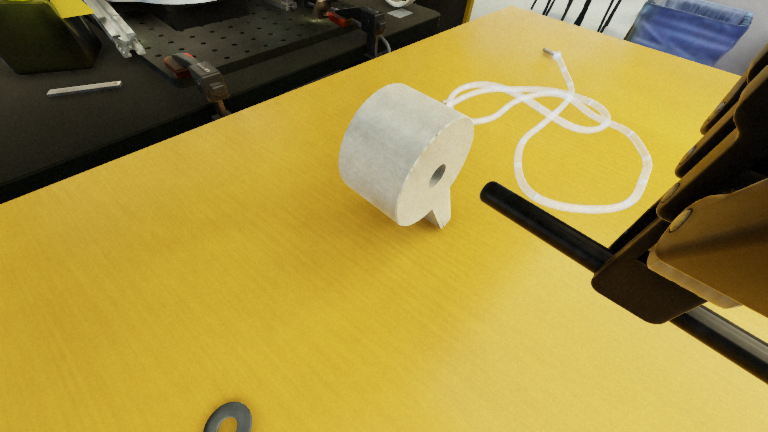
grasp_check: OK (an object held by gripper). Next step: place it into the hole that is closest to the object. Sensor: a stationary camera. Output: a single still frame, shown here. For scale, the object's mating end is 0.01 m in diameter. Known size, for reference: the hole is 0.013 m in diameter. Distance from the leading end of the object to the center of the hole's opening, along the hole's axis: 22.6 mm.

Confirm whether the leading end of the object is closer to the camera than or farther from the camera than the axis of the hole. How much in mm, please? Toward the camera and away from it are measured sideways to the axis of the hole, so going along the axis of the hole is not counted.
6 mm closer
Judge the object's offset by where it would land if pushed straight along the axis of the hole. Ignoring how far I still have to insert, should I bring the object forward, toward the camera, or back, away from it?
I should bring it back.
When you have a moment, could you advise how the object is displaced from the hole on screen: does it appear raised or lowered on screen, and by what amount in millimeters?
Raised, 6 mm
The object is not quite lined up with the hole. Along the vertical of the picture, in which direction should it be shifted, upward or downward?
Downward
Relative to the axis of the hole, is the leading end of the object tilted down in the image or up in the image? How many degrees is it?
1° up
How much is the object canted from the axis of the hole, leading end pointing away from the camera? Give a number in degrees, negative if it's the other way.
1
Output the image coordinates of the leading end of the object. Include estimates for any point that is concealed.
(483, 188)
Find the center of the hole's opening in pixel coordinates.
(437, 176)
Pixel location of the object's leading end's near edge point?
(481, 187)
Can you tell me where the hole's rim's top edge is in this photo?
(444, 164)
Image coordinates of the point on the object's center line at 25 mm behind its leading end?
(538, 222)
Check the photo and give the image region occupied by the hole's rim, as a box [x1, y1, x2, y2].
[428, 164, 445, 187]
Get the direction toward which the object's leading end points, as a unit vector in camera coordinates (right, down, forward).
[-0.72, -0.57, 0.40]
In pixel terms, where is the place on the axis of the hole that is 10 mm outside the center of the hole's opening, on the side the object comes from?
(454, 187)
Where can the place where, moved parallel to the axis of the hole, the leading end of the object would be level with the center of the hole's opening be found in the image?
(440, 162)
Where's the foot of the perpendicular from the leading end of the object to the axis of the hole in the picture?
(477, 201)
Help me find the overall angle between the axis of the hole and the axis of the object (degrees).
1
